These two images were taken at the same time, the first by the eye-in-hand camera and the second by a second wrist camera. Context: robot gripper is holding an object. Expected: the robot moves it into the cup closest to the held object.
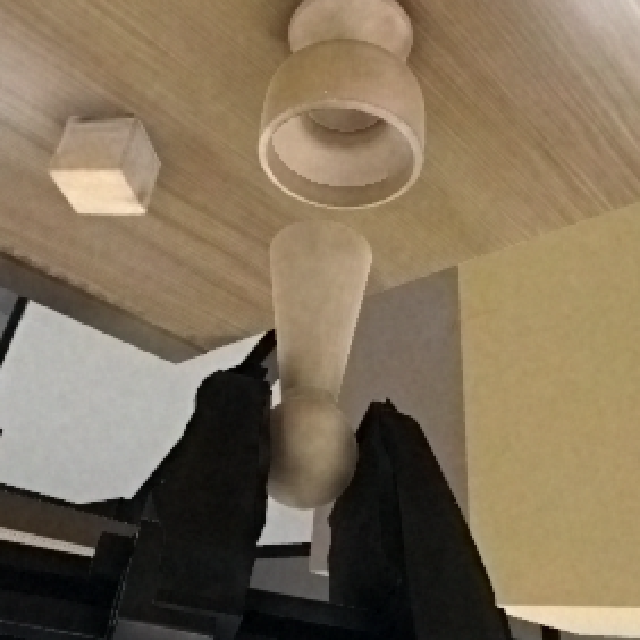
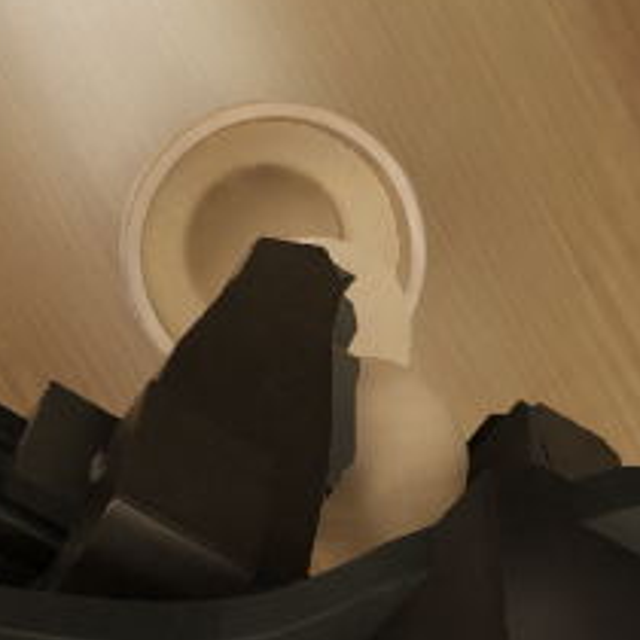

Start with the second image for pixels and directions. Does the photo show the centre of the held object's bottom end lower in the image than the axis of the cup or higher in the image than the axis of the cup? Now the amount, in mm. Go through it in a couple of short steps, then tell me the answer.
Leading end at [314, 331], cup at [277, 253]
Gap along the axis ≈ 36.6 mm
Pushed straight in, it lands at [279, 301]
Its miss has a component of 48.3 px down in the image
Scale that way ≈ 6.42 px/mm
Offset = 48.3 / 6.42 = 7.5 mm
Answer: 7.5 mm lower

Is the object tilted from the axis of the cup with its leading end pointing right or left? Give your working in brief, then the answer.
Leading end at [314, 331]
50 mm back along its center line: [361, 464]
If it were straight, that would be at [393, 398]
The difference has a component of 31.6 px left
At about 10.51 px/mm, that's 31.6 / 10.51 = 3.0 mm
Its back end leans asin(3.0 / 50) = 3° that way, so its leading end points right
Answer: right

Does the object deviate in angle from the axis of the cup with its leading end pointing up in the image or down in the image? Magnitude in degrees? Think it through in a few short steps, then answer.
Leading end at [314, 331]
50 mm back along its center line: [361, 464]
If it were straight, that would be at [393, 398]
The difference has a component of 66.1 px down in the image
At about 10.39 px/mm, that's 66.1 / 10.39 = 6.4 mm
Its back end leans asin(6.4 / 50) = 7° that way, so its leading end points up in the image
Answer: 7° up
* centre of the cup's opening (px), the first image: [339, 160]
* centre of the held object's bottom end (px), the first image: [320, 253]
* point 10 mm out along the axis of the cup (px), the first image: [337, 188]
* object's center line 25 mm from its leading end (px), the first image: [313, 341]
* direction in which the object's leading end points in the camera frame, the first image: [0.07, -0.71, 0.70]
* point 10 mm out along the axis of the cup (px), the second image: [285, 258]
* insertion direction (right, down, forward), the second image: [-0.21, 0.04, 0.98]
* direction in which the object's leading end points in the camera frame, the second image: [-0.15, -0.09, 0.98]
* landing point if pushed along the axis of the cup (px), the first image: [332, 143]
